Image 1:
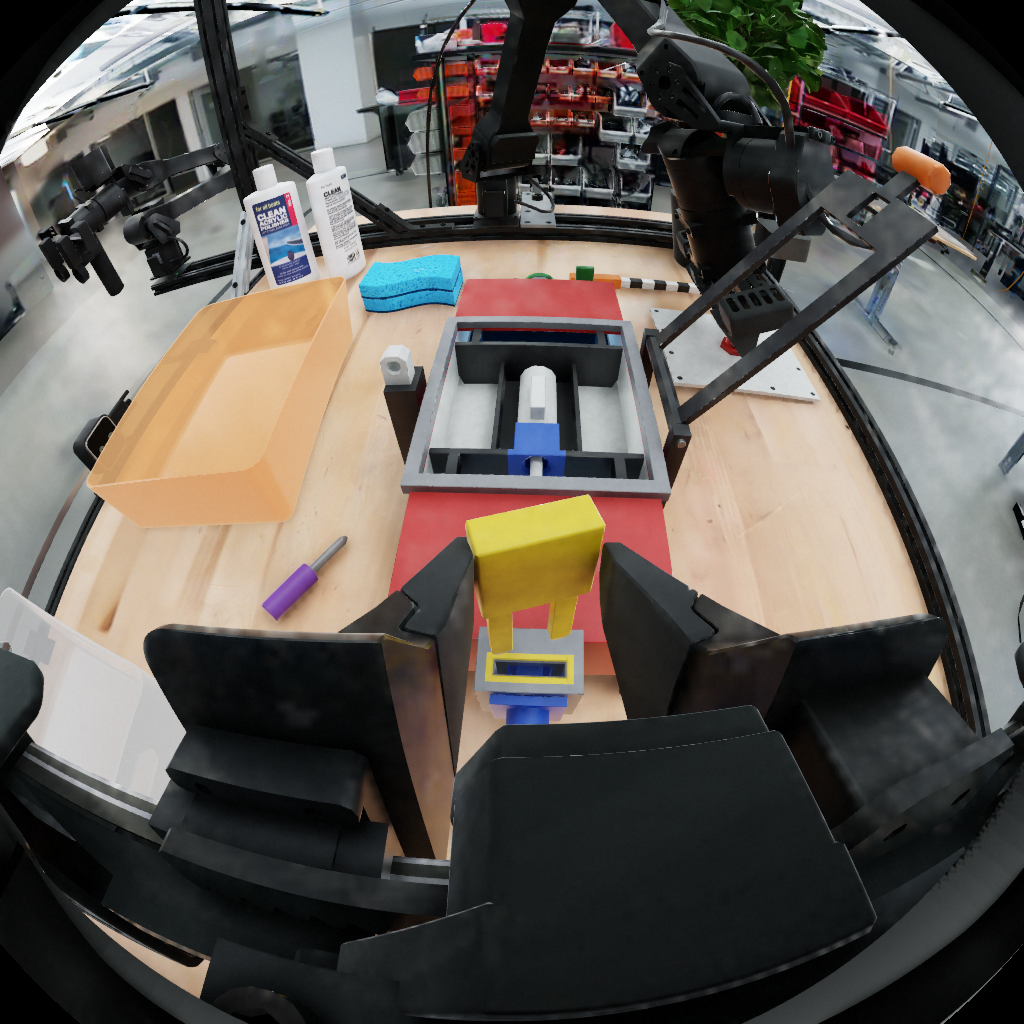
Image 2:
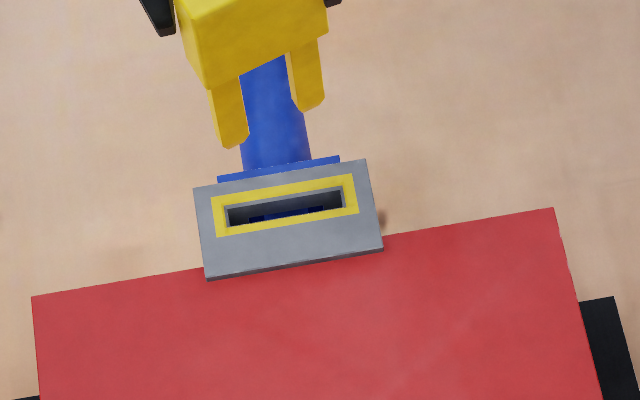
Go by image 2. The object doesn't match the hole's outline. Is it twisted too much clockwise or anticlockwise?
anticlockwise
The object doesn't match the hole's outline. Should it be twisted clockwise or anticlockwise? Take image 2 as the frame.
clockwise
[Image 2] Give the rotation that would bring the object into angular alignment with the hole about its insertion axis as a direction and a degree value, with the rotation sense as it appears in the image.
clockwise 19 deg
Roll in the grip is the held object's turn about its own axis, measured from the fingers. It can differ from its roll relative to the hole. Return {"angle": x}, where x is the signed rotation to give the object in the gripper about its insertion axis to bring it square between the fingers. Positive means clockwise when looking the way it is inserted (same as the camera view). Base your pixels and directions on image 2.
{"angle": 15}
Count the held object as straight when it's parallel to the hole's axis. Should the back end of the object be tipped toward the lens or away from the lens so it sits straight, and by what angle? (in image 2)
Away from the lens, 7°
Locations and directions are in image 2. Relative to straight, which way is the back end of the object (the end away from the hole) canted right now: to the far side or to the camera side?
Camera side
